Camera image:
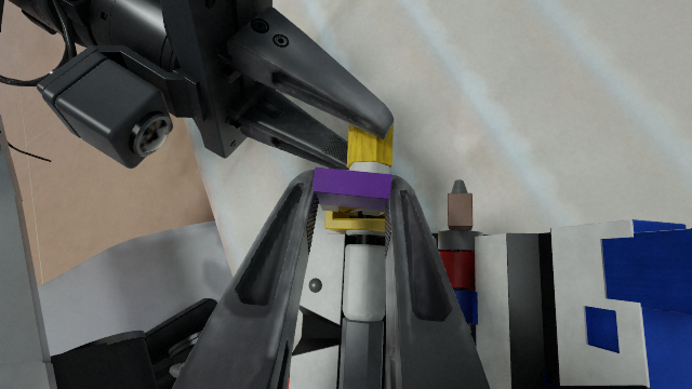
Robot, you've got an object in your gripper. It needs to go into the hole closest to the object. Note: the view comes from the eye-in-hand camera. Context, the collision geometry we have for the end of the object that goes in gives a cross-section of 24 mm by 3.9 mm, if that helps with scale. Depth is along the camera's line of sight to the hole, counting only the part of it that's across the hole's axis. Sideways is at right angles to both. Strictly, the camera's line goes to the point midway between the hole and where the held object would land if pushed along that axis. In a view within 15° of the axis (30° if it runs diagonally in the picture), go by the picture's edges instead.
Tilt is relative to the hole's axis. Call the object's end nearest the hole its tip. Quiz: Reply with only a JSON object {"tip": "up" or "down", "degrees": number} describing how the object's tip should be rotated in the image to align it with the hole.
{"tip": "up", "degrees": 10}
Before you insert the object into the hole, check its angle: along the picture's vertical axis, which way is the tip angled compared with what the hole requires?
Down
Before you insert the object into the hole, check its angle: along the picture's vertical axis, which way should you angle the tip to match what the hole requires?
Up
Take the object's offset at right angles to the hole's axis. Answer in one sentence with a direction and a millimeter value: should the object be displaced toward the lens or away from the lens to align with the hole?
It should be displaced 1.9 mm toward the lens.
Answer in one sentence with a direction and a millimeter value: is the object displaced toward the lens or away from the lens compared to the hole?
It is displaced 1.9 mm away from the lens.
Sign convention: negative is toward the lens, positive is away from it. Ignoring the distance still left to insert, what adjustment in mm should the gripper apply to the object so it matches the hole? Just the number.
-1.9
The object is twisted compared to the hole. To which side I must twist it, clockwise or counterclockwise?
Counterclockwise
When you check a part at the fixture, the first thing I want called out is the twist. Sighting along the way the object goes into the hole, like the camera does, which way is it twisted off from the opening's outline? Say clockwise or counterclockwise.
clockwise
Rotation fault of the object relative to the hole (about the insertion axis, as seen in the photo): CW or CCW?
CW
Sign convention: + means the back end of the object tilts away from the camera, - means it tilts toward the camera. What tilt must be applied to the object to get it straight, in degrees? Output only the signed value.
+14
